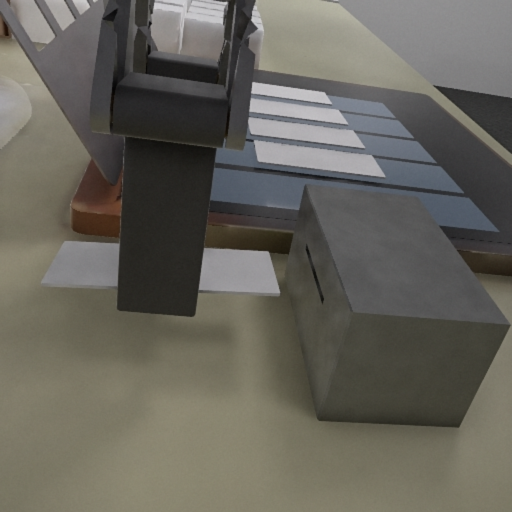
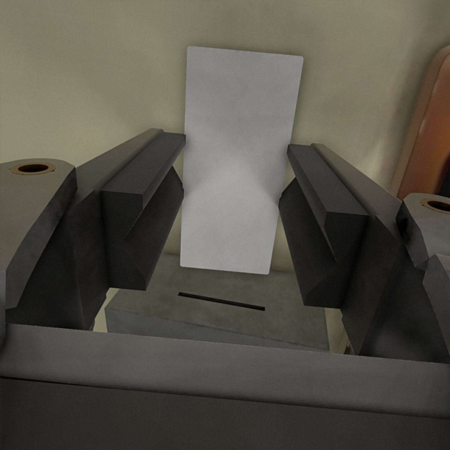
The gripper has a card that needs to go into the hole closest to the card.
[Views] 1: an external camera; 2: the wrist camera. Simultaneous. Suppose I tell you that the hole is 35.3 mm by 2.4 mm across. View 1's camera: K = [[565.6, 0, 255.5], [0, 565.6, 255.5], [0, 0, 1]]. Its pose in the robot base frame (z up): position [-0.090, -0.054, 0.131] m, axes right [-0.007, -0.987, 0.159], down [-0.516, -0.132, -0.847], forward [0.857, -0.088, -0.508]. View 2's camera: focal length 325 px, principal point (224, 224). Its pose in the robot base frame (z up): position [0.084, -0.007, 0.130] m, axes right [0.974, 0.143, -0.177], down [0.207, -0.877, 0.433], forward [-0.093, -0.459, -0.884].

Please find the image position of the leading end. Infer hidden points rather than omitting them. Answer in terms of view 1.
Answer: (274, 272)

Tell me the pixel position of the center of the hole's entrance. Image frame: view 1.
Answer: (314, 271)

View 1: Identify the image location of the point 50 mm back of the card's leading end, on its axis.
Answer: (128, 265)

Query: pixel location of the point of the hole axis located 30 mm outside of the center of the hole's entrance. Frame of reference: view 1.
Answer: (229, 264)

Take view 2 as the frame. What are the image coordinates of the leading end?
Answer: (224, 269)

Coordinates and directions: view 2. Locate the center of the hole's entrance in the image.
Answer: (220, 301)

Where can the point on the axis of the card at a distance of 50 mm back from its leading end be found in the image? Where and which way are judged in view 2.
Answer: (237, 136)

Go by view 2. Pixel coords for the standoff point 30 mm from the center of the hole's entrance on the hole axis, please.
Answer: (225, 235)

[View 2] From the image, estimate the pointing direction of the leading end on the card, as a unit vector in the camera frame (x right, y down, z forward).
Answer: [-0.08, 0.91, 0.40]

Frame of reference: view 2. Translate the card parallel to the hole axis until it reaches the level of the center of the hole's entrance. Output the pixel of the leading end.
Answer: (222, 298)

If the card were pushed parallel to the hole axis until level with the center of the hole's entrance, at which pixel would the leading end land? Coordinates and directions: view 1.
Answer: (312, 275)

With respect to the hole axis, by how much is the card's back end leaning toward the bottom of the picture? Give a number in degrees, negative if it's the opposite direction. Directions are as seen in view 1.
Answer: 2

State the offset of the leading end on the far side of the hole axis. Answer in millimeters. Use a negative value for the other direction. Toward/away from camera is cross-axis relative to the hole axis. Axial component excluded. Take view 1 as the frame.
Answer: 1.1

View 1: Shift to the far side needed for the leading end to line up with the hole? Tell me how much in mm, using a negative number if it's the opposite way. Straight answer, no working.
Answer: -1.1

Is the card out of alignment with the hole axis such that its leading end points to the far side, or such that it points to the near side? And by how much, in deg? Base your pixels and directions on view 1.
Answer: near side, 2°

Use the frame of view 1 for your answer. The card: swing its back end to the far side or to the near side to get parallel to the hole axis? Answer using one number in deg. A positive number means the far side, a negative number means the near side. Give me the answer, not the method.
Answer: -2

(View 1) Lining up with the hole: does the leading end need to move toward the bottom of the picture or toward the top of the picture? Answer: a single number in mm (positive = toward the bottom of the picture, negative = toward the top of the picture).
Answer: -1.4

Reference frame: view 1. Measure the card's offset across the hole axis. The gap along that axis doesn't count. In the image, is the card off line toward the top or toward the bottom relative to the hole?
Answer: Toward the bottom

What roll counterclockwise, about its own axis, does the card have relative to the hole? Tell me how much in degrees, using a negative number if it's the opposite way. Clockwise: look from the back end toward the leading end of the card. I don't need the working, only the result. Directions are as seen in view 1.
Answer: 8

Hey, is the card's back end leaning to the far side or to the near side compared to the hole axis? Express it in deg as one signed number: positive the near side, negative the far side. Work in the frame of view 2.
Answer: -3

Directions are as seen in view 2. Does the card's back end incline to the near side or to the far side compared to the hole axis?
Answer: far side
